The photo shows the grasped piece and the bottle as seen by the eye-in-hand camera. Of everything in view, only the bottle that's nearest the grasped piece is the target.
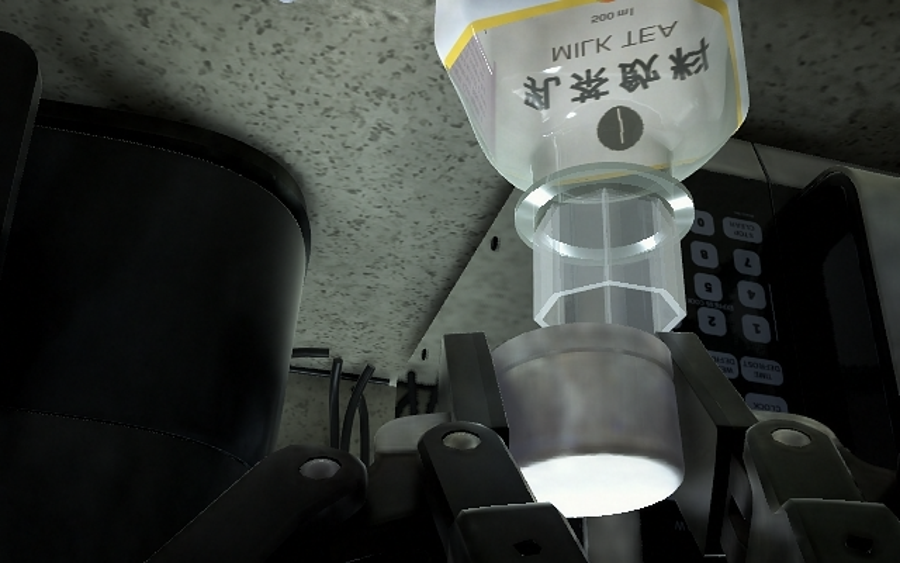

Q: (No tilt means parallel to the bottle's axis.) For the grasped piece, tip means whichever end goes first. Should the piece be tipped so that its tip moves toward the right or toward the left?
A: Its tip should move toward the right.
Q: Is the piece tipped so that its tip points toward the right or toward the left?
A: Its tip points toward the left.
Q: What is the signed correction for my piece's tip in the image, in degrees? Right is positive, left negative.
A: 3°
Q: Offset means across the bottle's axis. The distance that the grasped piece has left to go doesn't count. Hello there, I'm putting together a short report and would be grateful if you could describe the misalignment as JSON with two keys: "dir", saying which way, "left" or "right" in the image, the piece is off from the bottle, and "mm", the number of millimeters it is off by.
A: {"dir": "left", "mm": 6.0}
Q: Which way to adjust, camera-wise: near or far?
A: Far.
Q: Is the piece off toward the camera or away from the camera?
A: toward the camera
